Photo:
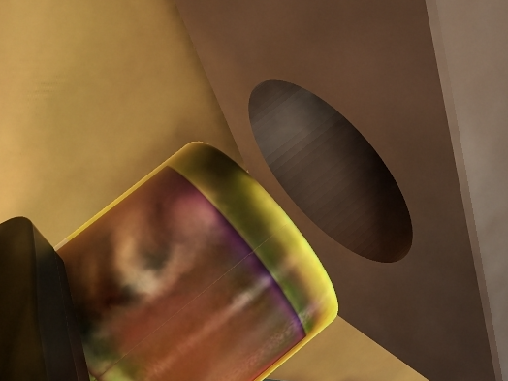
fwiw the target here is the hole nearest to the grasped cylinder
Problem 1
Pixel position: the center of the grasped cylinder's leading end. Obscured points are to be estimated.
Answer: (262, 227)
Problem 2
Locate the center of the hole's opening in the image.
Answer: (322, 174)
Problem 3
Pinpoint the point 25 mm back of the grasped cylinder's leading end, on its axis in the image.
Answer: (97, 360)
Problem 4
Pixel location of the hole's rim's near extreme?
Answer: (366, 139)
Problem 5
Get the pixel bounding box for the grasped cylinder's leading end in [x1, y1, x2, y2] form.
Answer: [191, 137, 342, 315]
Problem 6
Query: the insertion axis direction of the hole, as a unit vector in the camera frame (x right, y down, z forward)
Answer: [0.78, -0.59, 0.19]
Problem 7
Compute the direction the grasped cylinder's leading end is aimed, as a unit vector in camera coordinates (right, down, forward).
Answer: [0.78, -0.61, 0.11]
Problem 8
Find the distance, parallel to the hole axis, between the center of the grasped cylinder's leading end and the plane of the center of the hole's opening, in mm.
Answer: 12 mm
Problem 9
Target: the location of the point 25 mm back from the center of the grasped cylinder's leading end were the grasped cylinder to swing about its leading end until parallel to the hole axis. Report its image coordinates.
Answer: (96, 360)
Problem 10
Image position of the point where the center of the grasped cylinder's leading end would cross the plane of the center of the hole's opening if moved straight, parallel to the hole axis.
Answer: (334, 169)
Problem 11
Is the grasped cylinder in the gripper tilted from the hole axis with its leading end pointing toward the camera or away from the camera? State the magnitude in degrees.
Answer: toward, 4.8°
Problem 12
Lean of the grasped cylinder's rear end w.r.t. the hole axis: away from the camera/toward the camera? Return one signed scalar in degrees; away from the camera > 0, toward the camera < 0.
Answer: 4.8
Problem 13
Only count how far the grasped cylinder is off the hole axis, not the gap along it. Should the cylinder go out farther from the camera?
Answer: Yes
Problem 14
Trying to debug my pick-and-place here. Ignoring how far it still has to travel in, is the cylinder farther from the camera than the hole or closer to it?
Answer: Closer
